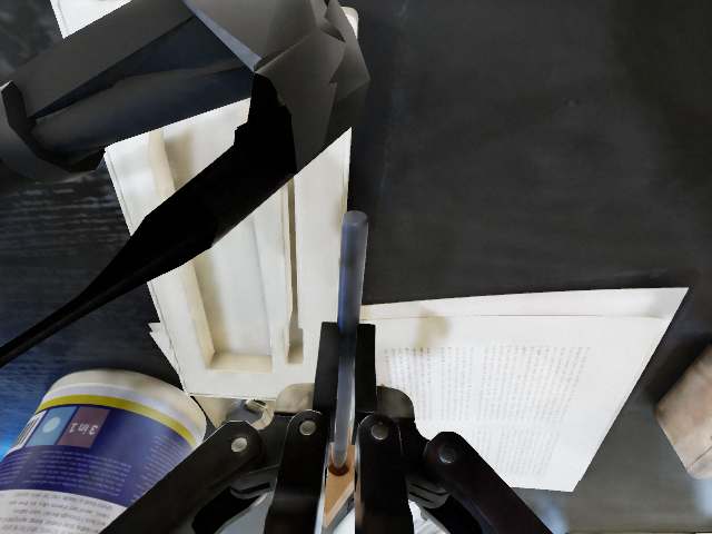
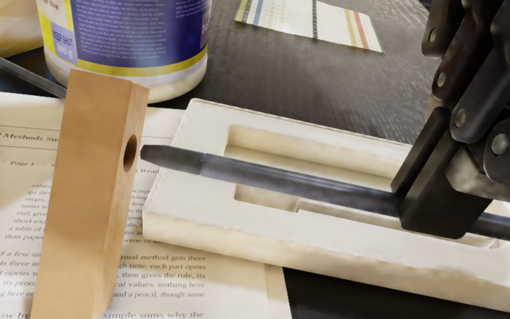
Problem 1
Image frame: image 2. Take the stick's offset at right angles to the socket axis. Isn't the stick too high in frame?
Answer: Yes
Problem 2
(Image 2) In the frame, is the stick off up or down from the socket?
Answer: up
